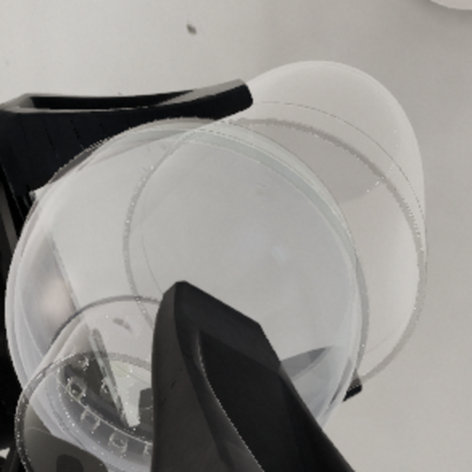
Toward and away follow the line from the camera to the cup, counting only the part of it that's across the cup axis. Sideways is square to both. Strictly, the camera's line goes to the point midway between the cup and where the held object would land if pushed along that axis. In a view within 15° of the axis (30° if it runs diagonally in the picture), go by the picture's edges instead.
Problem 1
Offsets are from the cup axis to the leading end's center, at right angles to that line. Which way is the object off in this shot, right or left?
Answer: It's off to the left.
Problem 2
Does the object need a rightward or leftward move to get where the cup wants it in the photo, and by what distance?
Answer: Rightward, 16 mm
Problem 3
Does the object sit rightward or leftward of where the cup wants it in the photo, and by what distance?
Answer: Leftward, 16 mm
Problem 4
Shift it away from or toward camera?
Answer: Away
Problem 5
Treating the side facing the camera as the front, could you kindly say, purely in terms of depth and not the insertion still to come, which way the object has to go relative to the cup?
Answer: Toward the back
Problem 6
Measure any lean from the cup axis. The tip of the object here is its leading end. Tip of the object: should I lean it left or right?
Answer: Right.
